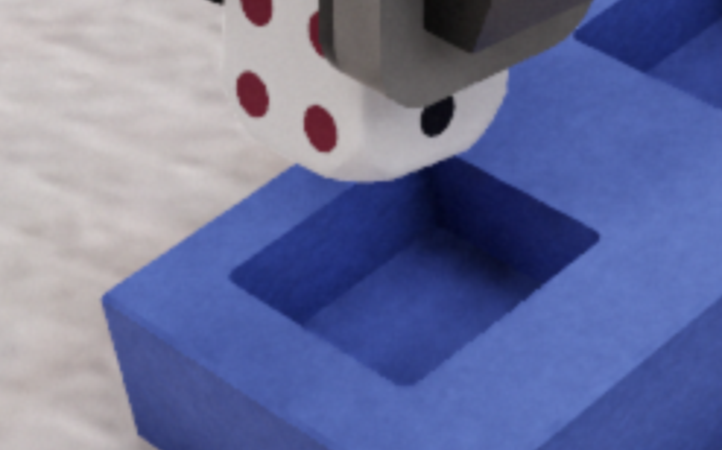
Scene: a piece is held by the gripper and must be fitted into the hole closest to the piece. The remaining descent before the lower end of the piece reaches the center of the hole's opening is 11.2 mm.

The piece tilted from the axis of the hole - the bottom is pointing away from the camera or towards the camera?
Towards

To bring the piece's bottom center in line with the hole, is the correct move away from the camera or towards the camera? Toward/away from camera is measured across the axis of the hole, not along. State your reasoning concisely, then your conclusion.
Bottom at (361, 132), hole at (414, 256)
Gap along the axis ≈ 11.2 mm
Pushed straight in, it lands at (383, 241)
Its miss has a component of 21.0 px away from the camera
Scale that way ≈ 7.96 px/mm
Offset = 21.0 / 7.96 = 2.6 mm
Answer: Towards

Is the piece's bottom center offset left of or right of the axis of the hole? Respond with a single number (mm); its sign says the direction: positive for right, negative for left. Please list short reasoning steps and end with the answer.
Bottom at (361, 132), hole at (414, 256)
Gap along the axis ≈ 11.2 mm
Pushed straight in, it lands at (383, 241)
Its miss has a component of 27.6 px left
Scale that way ≈ 12.64 px/mm
Offset = 27.6 / 12.64 = 2.2 mm
Answer: -2.2

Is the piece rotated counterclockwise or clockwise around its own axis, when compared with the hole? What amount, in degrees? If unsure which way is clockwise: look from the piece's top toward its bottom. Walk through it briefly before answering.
Across its bottom, its midline runs from (284, 161) to (435, 104)
Matched to the hole, that would run from (282, 160) to (437, 105)
So it's rolled about 2° counterclockwise
Answer: Counterclockwise, 2°

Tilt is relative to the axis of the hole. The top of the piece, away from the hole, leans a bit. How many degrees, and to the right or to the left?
13° to the right

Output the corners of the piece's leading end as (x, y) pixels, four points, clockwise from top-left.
(215, 125), (367, 71), (506, 138), (356, 199)
